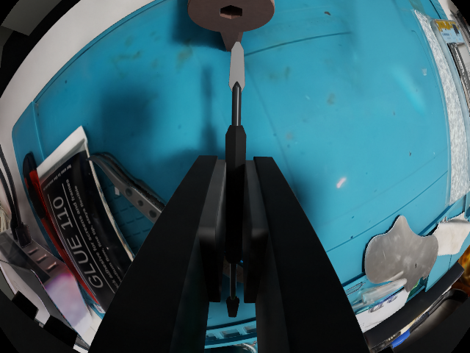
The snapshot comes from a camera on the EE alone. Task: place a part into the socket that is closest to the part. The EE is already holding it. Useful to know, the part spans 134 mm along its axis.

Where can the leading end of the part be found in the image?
(237, 41)
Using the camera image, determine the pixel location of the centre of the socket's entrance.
(230, 12)
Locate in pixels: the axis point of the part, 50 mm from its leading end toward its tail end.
(234, 189)
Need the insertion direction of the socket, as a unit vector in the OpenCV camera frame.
[0.01, -0.98, -0.18]
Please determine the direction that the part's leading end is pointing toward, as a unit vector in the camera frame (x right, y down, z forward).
[0.02, -0.95, -0.32]
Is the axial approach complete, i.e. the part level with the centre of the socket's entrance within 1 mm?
No
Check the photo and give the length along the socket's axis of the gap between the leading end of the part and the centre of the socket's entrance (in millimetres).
12.6 mm
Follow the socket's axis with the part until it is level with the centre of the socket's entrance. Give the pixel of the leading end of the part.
(237, 13)
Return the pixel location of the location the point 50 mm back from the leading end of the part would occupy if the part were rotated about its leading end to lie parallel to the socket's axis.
(236, 197)
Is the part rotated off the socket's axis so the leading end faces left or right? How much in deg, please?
Right, 1°
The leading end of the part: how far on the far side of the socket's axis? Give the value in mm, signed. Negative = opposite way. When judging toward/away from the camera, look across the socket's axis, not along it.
0.4
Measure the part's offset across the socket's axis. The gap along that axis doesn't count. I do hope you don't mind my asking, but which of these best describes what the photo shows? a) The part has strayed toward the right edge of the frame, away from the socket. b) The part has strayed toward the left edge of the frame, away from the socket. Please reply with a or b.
a
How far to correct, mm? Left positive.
2.3 mm
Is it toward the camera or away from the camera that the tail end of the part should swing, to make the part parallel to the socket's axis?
Toward
